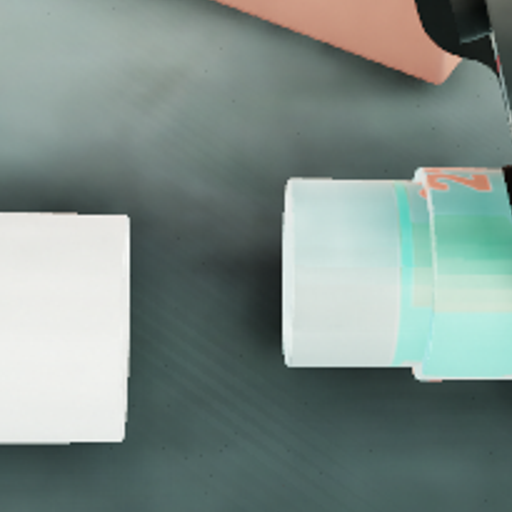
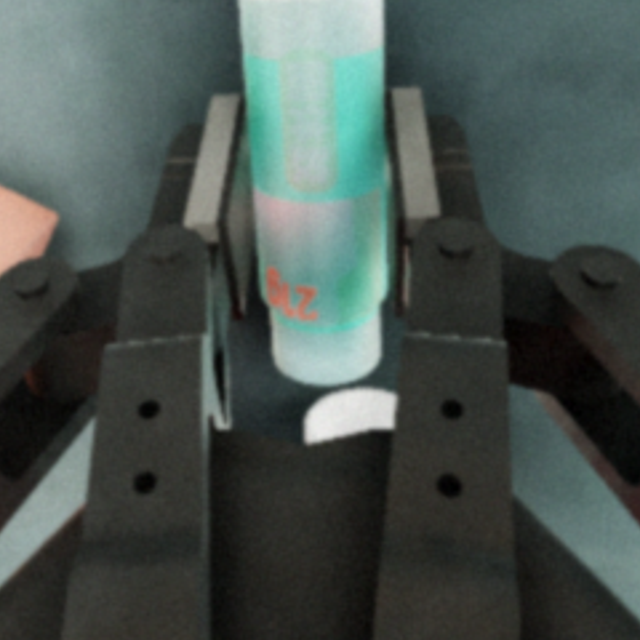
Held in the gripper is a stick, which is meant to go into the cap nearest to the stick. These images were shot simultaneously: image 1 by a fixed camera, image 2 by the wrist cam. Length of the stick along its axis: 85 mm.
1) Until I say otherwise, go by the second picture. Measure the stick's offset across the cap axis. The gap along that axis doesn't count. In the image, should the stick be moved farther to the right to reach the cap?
Yes

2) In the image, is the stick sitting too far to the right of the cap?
No

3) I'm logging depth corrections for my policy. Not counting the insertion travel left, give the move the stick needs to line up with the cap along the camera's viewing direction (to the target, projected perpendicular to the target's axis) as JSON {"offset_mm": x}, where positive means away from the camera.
{"offset_mm": 2.3}

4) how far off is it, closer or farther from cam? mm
closer, 2.3 mm

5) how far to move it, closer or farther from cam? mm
farther, 2.3 mm
